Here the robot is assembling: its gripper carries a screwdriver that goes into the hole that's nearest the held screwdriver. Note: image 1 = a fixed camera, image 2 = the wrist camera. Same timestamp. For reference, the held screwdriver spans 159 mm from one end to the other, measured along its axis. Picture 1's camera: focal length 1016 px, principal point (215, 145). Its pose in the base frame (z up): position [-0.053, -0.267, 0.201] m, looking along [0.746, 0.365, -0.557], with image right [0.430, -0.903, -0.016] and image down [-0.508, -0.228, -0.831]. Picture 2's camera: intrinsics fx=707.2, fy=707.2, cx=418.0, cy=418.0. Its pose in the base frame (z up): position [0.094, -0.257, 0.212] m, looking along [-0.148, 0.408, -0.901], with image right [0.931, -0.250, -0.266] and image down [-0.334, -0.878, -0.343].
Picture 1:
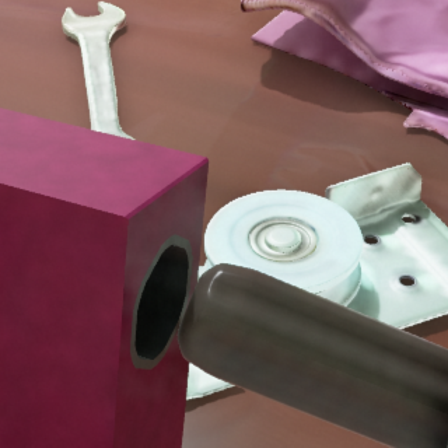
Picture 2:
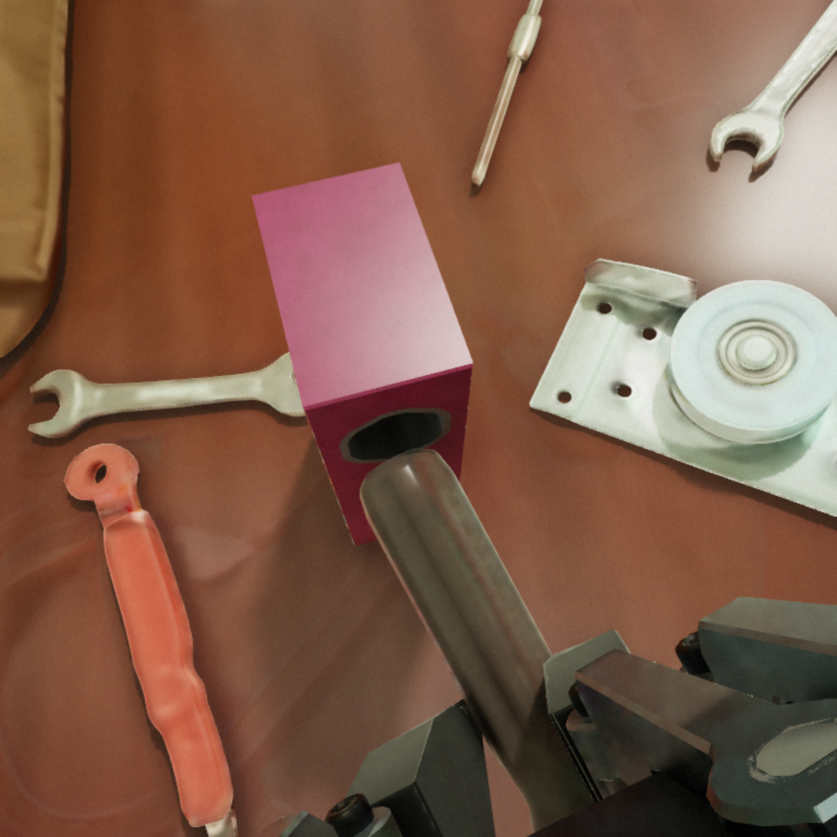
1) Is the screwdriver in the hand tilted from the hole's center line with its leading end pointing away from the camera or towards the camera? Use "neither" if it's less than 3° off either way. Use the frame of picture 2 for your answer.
Towards

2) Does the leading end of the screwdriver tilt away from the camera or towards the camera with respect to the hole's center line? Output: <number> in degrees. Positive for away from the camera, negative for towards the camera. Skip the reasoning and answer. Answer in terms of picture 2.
-15

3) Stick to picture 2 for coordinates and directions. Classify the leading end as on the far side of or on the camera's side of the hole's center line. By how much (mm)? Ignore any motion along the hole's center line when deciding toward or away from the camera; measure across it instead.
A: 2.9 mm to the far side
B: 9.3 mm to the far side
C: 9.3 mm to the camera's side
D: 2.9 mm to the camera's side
D

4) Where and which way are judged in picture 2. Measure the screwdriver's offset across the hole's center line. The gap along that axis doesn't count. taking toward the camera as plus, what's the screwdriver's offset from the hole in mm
+2.9 mm

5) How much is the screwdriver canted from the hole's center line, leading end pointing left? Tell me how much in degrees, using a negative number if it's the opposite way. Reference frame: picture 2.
12
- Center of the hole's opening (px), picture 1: (163, 302)
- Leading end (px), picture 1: (188, 304)
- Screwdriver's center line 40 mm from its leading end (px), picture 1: (401, 390)
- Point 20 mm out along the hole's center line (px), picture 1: (265, 333)
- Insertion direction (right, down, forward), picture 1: [-0.91, -0.21, 0.34]
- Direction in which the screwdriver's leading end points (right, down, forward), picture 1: [-0.93, -0.37, 0.05]
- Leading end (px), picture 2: (391, 461)
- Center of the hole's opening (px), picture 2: (396, 437)
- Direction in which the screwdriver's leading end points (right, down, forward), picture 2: [-0.48, -0.87, 0.15]
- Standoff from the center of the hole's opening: 6.1 mm
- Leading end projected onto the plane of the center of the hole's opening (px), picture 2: (383, 435)
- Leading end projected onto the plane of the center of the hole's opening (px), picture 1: (157, 295)

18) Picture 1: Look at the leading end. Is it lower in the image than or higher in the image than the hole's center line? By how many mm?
Higher, 0.9 mm

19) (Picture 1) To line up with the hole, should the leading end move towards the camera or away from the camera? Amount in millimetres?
Away, 3.7 mm

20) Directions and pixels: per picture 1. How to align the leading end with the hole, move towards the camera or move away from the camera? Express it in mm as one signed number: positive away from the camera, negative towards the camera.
3.7
